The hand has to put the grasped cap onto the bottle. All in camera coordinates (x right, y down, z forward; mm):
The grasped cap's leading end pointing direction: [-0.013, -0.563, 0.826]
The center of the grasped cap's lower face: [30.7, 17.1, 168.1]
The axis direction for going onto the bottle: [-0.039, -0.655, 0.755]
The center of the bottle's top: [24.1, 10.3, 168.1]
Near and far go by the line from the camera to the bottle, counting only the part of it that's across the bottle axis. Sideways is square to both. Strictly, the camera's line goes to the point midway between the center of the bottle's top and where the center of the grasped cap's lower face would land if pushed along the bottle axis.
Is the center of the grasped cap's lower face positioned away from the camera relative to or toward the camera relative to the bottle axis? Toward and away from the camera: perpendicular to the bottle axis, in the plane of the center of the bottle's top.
away
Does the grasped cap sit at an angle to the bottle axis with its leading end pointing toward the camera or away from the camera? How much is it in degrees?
away, 7°
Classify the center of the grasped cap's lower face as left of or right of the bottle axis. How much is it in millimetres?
right, 4.9 mm
